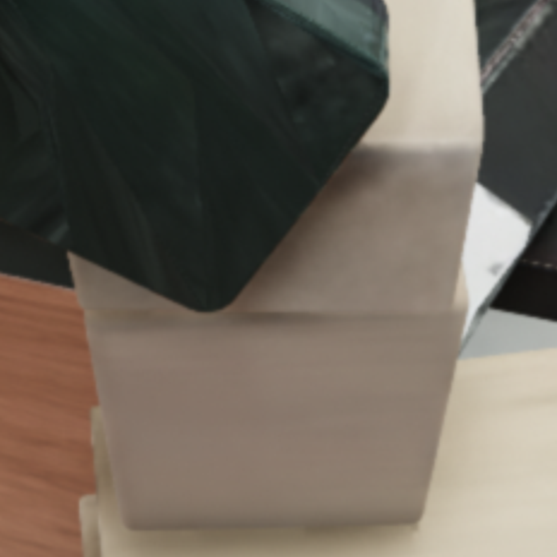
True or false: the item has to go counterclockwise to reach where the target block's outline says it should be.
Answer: True.
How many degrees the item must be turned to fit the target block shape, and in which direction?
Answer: 4° counterclockwise
